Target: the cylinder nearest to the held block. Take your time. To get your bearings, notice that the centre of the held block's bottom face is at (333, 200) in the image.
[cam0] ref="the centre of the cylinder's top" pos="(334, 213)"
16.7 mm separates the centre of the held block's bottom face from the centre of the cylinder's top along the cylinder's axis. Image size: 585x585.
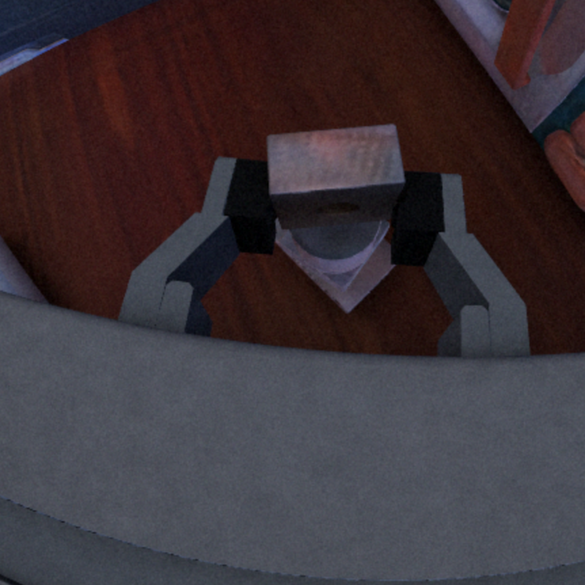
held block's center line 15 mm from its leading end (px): (334, 180)
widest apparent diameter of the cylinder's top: 96 px
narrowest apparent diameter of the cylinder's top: 91 px
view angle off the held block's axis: 18°
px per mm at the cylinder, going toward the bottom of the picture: 3.2
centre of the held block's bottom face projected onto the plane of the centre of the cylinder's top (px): (334, 215)
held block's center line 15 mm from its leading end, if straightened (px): (333, 183)
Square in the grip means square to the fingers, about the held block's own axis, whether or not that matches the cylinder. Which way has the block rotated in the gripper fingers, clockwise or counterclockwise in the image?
Counterclockwise
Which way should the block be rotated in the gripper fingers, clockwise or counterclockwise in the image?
Clockwise
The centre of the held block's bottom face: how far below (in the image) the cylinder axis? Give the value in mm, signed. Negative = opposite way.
0.5
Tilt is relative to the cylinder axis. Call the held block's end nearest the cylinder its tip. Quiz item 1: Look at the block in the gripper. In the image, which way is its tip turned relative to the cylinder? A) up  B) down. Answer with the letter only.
B
